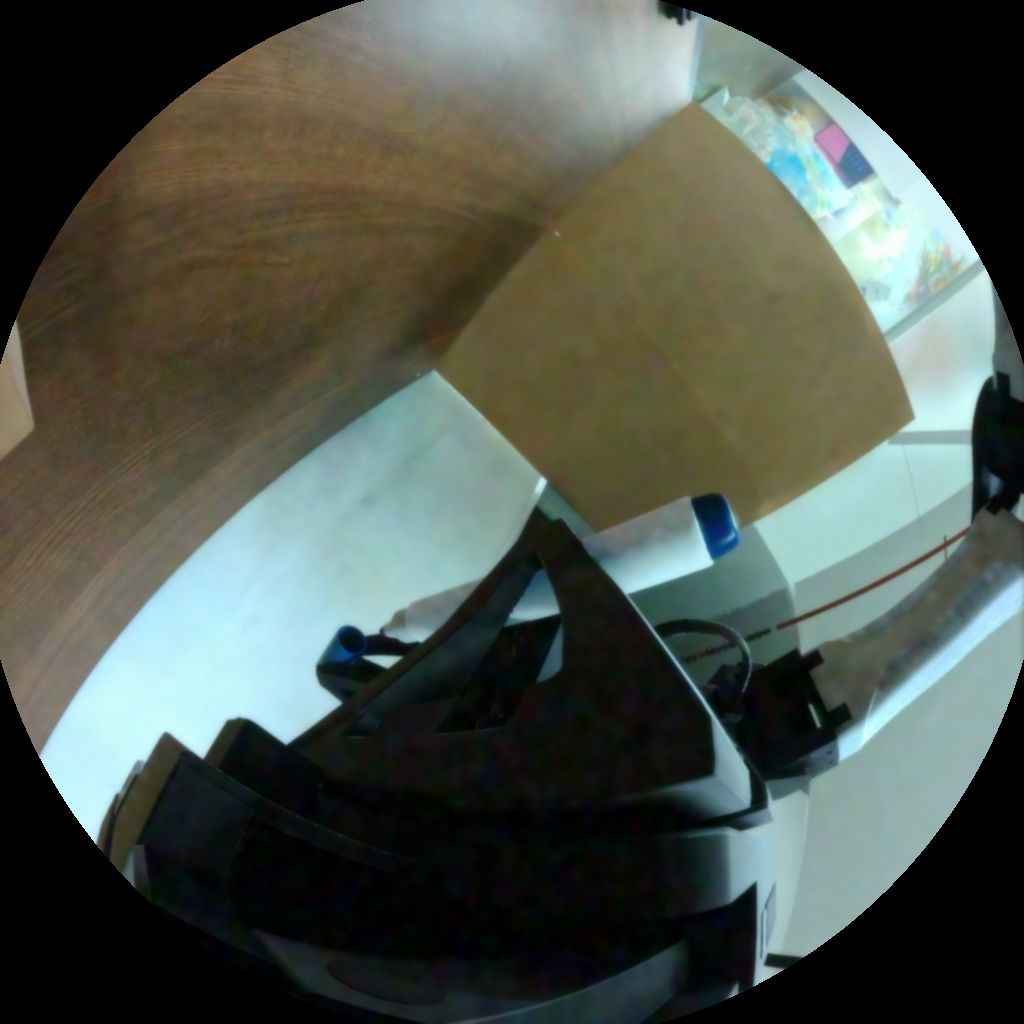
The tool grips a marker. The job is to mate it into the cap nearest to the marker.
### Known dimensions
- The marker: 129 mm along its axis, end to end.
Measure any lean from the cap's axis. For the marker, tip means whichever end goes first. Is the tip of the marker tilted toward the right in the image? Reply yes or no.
no
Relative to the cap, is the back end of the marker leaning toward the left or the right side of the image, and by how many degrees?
Toward the right side, 17 degrees
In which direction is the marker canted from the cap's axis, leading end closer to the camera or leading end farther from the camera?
farther
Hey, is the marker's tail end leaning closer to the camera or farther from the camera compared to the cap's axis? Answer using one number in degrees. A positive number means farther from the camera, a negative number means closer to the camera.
-11
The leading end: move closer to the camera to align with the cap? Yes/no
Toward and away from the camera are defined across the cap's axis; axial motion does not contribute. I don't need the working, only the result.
no
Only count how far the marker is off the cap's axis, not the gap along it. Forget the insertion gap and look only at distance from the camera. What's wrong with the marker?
Too close to the camera.
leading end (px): (380, 631)
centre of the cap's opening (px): (351, 639)
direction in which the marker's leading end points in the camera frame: [-0.78, 0.36, 0.51]
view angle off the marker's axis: 33°
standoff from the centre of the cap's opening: 24 mm
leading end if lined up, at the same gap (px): (371, 614)
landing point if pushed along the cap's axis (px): (359, 655)
